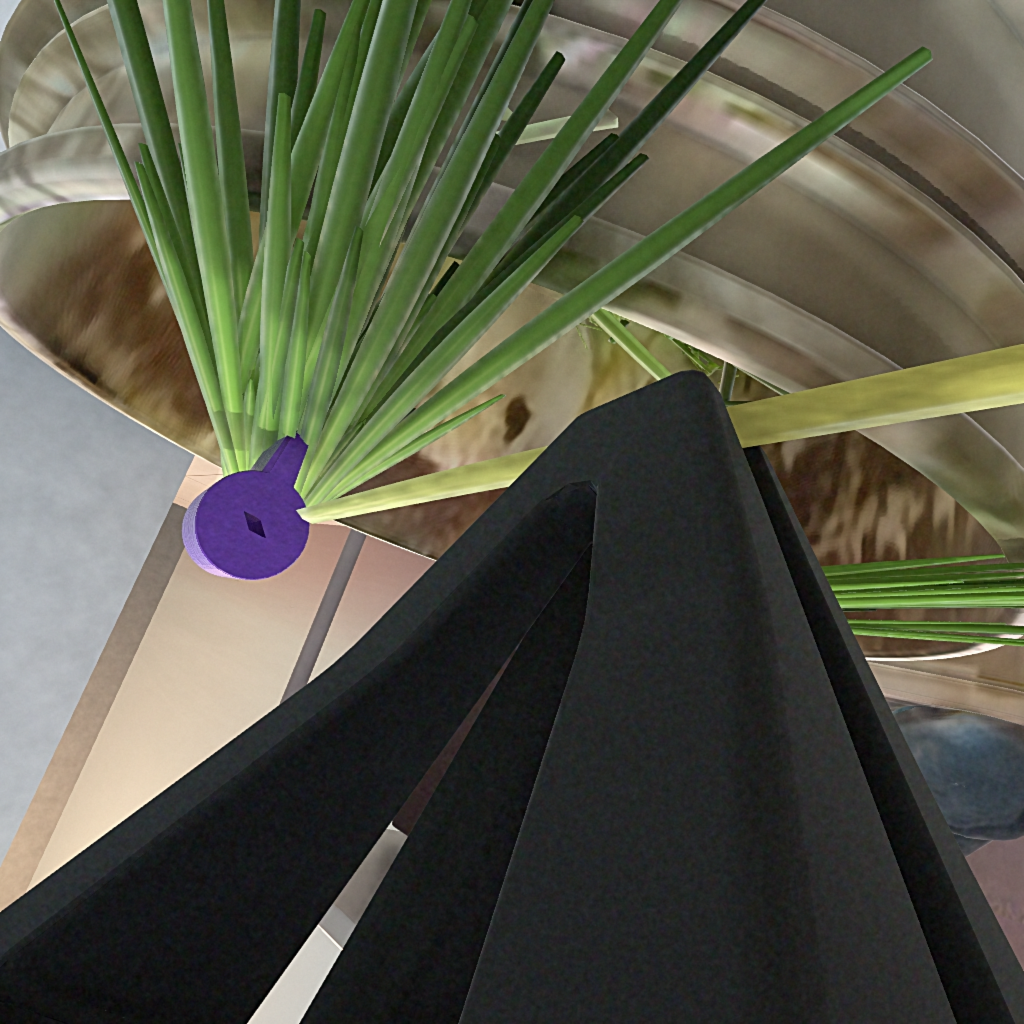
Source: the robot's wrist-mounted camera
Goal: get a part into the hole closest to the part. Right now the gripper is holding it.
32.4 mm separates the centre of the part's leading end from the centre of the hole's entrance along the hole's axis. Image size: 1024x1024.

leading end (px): (302, 517)
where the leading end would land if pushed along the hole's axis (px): (269, 525)
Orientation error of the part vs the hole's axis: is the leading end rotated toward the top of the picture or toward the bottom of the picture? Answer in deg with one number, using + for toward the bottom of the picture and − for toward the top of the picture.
1
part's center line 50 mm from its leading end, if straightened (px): (392, 496)
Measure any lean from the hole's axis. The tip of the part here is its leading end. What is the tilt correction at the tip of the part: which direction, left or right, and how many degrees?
Right, 10°
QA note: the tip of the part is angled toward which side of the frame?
Left
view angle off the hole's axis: 10°
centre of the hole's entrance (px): (254, 524)
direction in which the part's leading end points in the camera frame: [-0.63, 0.08, 0.77]
